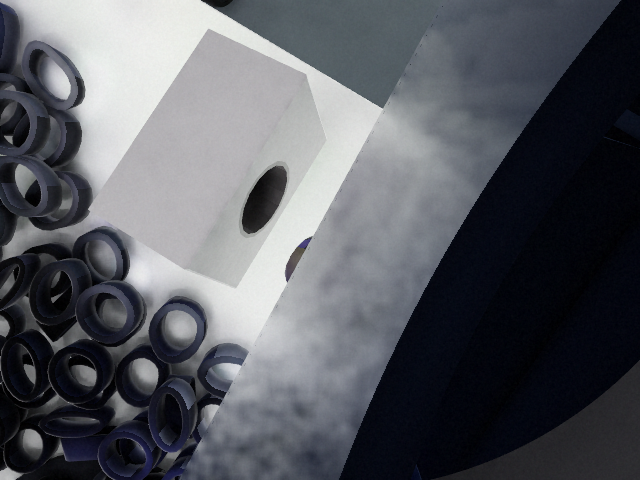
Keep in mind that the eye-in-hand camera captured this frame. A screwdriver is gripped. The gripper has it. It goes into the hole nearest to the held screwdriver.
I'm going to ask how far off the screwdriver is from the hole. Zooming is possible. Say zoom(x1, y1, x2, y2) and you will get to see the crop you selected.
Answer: zoom(180, 140, 370, 330)
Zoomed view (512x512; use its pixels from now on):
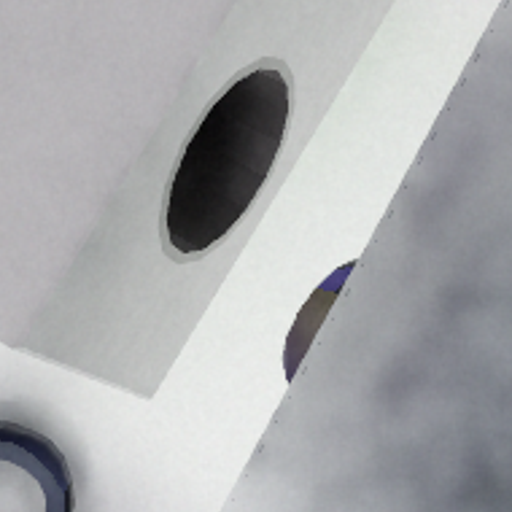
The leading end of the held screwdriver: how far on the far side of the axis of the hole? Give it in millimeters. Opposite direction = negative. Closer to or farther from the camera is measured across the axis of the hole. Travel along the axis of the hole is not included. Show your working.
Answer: Leading end at (326, 318), hole at (230, 162)
Gap along the axis ≈ 21.8 mm
Pushed straight in, it lands at (196, 243)
Its miss has a component of 10.9 px further from the camera
Scale that way ≈ 2.61 px/mm
Offset = 10.9 / 2.61 = 4.2 mm
Answer: 4.2
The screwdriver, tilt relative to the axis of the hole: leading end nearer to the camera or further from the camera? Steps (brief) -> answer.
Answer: Leading end at (326, 318)
10 mm back along its center line: (385, 355)
If it were straight, that would be at (388, 354)
The difference has a component of 1.8 px nearer to the camera
At about 1.49 px/mm, that's 1.8 / 1.49 = 1.2 mm
Its rear end leans asin(1.2 / 10) = 7° that way, so its leading end points further from the camera
Answer: Further
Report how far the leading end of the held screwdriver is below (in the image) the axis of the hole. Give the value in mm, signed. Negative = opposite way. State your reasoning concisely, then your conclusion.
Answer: Leading end at (326, 318), hole at (230, 162)
Gap along the axis ≈ 21.8 mm
Pushed straight in, it lands at (196, 243)
Its miss has a component of 87.0 px toward the bottom of the picture
Scale that way ≈ 7.16 px/mm
Offset = 87.0 / 7.16 = 12.2 mm
Answer: 12.2
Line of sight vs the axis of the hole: 69°
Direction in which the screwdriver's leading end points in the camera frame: [-0.80, -0.48, 0.35]
